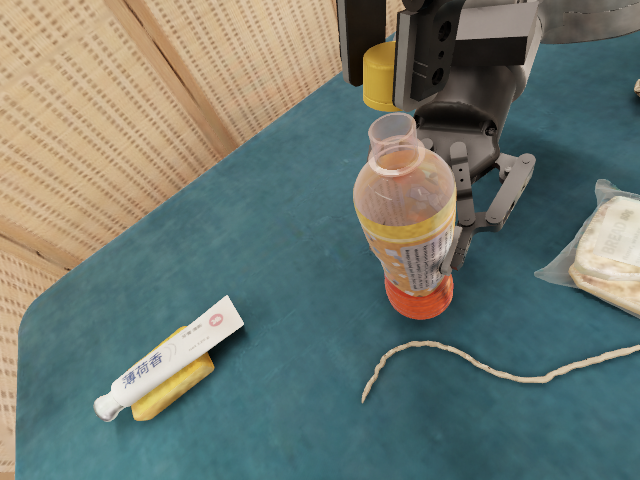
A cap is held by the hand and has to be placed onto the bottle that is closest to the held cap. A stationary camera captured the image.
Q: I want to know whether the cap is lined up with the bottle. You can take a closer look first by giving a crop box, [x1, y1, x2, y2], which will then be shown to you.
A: [360, 50, 460, 150]
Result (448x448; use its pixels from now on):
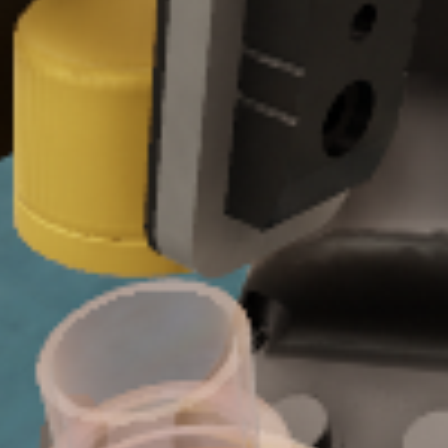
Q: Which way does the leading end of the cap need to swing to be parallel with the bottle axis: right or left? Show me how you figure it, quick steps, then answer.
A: Leading end at (152, 205)
10 mm back along its center line: (156, 113)
If it were straight, that would be at (139, 122)
The difference has a component of 19.1 px right
At about 9.92 px/mm, that's 19.1 / 9.92 = 1.9 mm
Its back end leans asin(1.9 / 10) = 11° that way, so its leading end points left
Answer: Right
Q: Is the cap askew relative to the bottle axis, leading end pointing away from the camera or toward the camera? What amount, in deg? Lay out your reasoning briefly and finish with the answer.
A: If it were straight, the cap would be seen about 57° from end-on
It's seen about 64° from end-on
Its back end leans 64 - 57 = 7° away from the camera, so its leading end points toward the camera
Answer: 7° toward
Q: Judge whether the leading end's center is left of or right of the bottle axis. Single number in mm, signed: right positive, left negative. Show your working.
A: Leading end at (152, 205), bottle at (140, 348)
Gap along the axis ≈ 16.7 mm
Pushed straight on, it lands at (171, 328)
Its miss has a component of 33.6 px right
Scale that way ≈ 8.67 px/mm
Offset = 33.6 / 8.67 = 3.9 mm
Answer: +3.9
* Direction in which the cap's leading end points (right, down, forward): [0.12, 0.64, 0.76]
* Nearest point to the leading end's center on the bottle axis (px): (119, 227)
